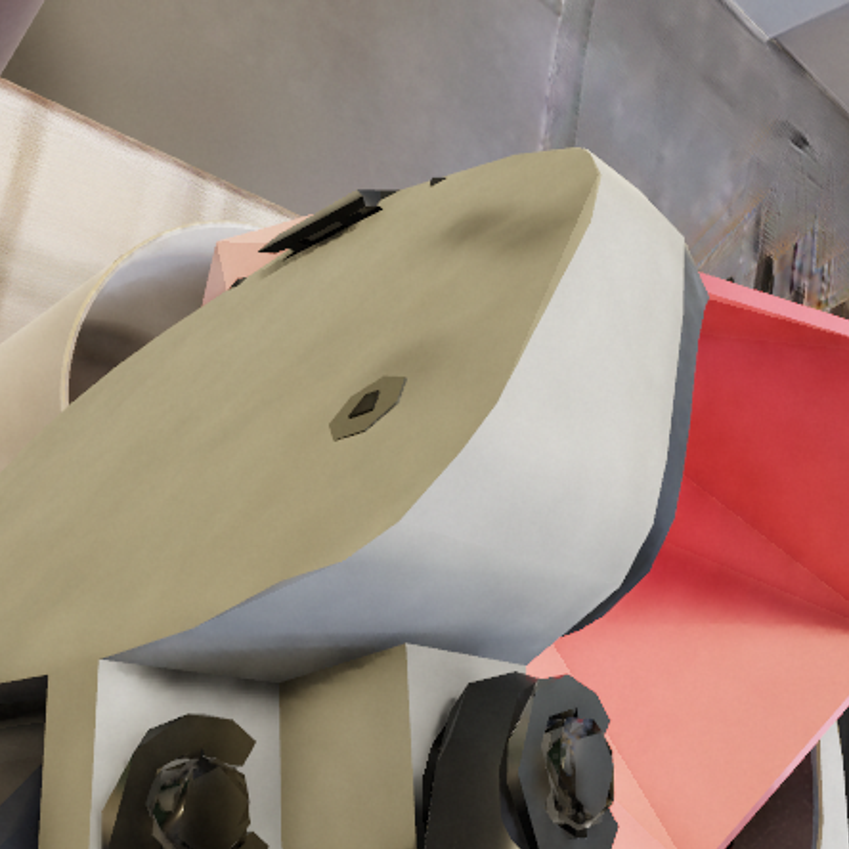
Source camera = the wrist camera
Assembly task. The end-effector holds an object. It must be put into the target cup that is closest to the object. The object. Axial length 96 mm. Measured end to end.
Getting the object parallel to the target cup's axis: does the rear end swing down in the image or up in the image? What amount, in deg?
Up, 20.8°

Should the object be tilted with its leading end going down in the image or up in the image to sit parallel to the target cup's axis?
Down

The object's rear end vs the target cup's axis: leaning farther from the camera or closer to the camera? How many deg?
Closer, 19.7°

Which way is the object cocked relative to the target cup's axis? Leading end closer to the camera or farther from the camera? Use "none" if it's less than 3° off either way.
Farther

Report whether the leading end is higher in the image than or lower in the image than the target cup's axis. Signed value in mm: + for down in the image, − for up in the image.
-6.4

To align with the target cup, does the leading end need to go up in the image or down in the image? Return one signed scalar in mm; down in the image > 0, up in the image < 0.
6.4

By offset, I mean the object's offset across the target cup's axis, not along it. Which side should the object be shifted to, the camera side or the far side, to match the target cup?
The camera side, 3.1 mm.

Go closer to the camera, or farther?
Closer.
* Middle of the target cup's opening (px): (256, 407)
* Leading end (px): (333, 351)
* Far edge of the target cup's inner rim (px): (395, 370)
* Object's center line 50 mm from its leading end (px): (455, 453)
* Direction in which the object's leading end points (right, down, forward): [-0.46, -0.36, 0.81]
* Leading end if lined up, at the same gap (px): (329, 391)
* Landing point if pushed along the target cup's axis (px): (261, 371)
